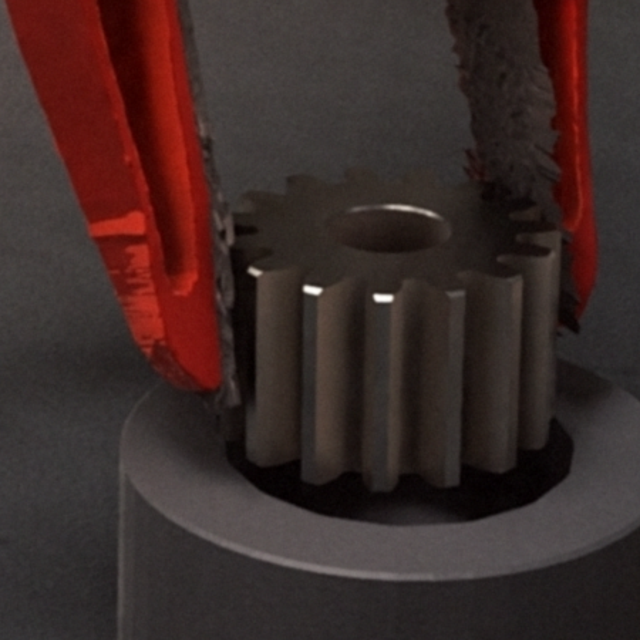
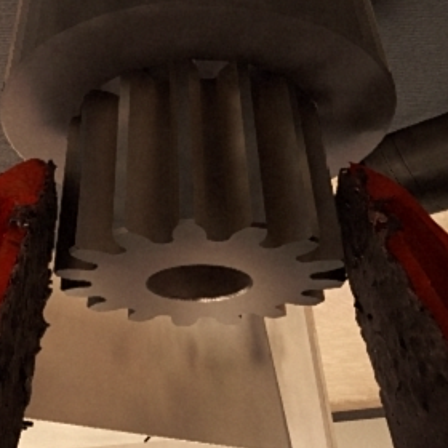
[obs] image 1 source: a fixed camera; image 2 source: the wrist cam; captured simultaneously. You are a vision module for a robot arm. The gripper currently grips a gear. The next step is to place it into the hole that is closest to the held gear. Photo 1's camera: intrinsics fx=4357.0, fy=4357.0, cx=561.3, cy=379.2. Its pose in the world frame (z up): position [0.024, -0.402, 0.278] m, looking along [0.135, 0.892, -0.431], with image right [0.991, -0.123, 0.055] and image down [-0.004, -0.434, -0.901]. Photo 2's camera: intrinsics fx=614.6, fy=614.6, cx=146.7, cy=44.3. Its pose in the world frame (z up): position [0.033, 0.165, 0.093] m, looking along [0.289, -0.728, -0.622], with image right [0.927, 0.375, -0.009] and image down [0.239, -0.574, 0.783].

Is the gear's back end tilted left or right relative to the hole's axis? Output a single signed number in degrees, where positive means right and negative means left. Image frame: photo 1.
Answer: -1.0
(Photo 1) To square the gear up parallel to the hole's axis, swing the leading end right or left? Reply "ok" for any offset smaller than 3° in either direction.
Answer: ok
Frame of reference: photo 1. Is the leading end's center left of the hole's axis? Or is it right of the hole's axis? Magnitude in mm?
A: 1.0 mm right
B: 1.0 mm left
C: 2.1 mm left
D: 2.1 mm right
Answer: C
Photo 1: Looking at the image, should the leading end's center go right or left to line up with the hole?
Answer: Right
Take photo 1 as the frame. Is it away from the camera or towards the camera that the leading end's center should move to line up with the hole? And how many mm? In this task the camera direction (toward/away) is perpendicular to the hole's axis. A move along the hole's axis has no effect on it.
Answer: Towards, 2.7 mm
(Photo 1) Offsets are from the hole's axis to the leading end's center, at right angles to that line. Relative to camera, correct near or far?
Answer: Near
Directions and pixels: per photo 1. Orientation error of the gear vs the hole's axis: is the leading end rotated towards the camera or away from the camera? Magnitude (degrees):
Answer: Towards, 1.4°
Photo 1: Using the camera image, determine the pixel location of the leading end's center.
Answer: [383, 419]
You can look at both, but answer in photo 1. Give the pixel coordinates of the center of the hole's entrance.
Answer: [399, 444]
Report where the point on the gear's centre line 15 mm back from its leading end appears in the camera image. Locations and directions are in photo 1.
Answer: [385, 308]
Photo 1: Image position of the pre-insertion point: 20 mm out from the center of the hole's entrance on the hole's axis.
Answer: [405, 297]
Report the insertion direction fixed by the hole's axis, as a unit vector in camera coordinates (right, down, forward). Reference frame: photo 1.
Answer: [-0.06, 0.90, 0.43]
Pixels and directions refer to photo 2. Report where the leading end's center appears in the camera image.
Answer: [193, 133]
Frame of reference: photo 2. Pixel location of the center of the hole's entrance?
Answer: [194, 133]
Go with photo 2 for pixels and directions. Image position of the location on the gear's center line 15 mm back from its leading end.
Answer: [196, 215]
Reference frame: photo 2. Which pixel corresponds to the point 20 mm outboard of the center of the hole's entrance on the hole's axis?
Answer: [199, 243]
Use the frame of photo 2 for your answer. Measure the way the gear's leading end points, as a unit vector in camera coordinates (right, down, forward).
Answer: [0.01, -0.76, 0.64]
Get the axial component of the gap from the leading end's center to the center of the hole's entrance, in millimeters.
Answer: 2.0 mm
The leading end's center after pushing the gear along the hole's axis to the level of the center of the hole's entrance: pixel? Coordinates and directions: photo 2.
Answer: [192, 123]
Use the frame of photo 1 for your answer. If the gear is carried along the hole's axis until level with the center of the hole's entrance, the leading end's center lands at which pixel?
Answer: [382, 434]
